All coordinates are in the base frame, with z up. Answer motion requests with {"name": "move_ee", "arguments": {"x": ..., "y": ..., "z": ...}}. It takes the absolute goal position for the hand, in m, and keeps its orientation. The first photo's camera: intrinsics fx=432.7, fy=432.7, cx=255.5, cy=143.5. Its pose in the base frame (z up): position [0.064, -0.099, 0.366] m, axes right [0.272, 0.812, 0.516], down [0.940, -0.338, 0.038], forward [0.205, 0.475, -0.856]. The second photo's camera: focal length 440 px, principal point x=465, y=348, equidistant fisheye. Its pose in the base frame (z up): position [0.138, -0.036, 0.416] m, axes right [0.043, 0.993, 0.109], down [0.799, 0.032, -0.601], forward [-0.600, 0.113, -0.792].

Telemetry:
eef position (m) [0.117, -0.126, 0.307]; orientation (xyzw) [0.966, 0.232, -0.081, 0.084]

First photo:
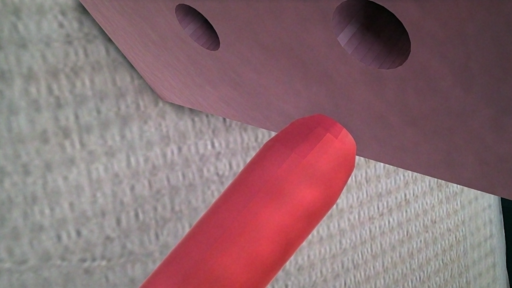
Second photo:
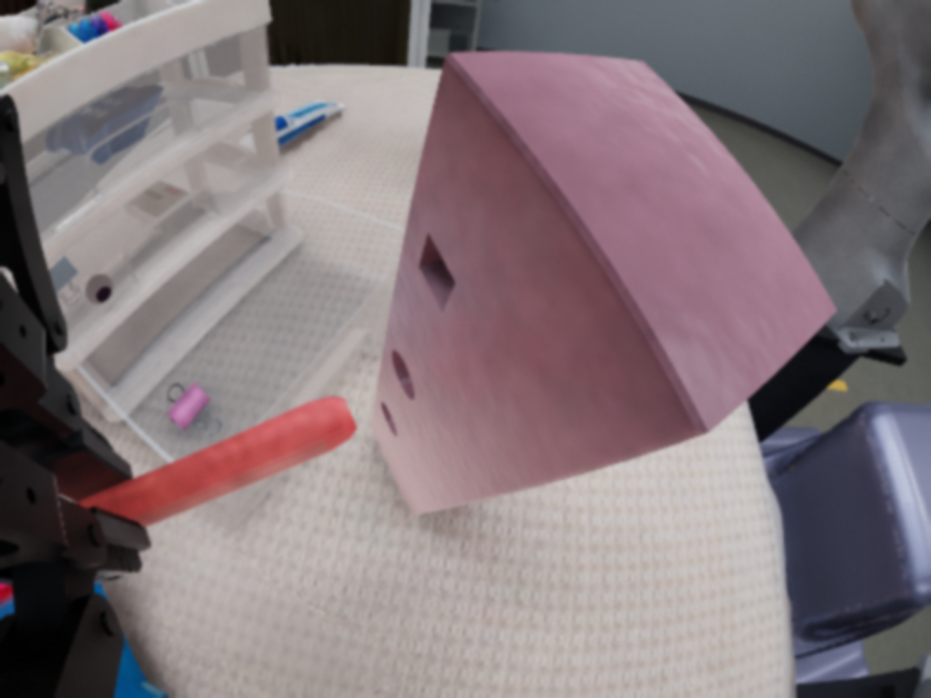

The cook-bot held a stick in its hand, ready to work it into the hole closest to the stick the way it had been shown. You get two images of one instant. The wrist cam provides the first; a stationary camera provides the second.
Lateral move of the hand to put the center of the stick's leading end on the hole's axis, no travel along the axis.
{"name": "move_ee", "arguments": {"x": 0.112, "y": -0.129, "z": 0.306}}

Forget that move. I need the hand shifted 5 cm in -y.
{"name": "move_ee", "arguments": {"x": 0.117, "y": -0.176, "z": 0.307}}

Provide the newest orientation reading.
[0.966, 0.232, -0.081, 0.084]
